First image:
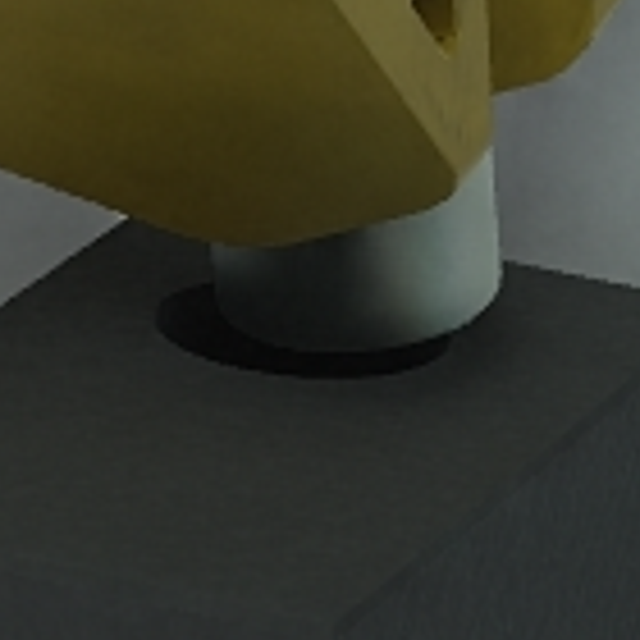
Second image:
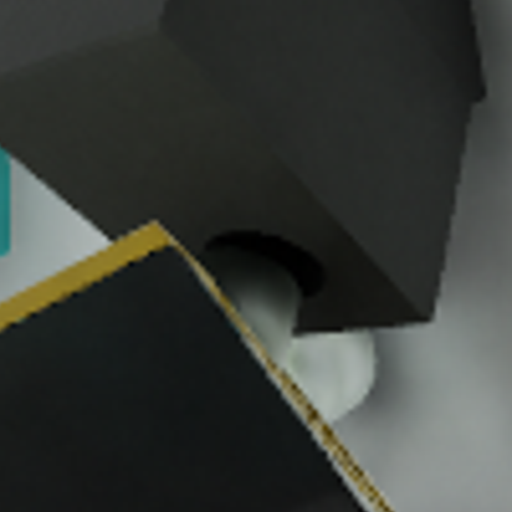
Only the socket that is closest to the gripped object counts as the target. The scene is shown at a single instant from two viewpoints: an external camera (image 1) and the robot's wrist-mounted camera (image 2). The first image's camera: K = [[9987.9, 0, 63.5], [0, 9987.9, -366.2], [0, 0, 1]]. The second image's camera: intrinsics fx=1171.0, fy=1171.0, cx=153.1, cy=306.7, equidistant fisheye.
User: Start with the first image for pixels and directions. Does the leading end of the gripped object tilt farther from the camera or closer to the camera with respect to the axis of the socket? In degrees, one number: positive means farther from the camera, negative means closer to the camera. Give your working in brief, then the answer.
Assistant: If it were straight, the gripped object would be seen about 71° from end-on
It's seen about 66° from end-on
Its tail end leans 71 - 66 = 5° closer to the camera, so its leading end points farther from the camera
=> 5
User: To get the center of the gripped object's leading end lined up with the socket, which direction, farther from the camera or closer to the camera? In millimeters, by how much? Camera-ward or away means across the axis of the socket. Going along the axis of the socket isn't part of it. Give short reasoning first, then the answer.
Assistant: The first image: leading end at (359,298), socket at (301,327)
The second image: leading end at (242,285), socket at (264,266)
Let g be the gap along the axis, d the offset away from the first image's camera, and s the offset to the right in the first image
s ≈ 2.8 mm
In the first image it looks 1.7 mm out along the axis: 0.94 g + 0.33 d = 1.7
In the second image it looks -1.9 mm across the axis (right is positive): 0.88 d - 0.47 s = -1.9
Solving: g = 2.0 mm, d = -0.7 mm
=> 0.7 mm farther
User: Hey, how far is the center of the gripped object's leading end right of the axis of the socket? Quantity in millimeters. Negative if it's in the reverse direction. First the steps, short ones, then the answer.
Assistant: Leading end at (359,298), socket at (301,327)
Gap along the axis ≈ 2.0 mm
Pushed straight in, it lands at (356,336)
Its miss has a component of 55.1 px right
Scale that way ≈ 19.82 px/mm
Offset = 55.1 / 19.82 = 2.8 mm
=> 2.8
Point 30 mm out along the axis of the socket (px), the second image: (198,501)
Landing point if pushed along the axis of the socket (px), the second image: (246,271)
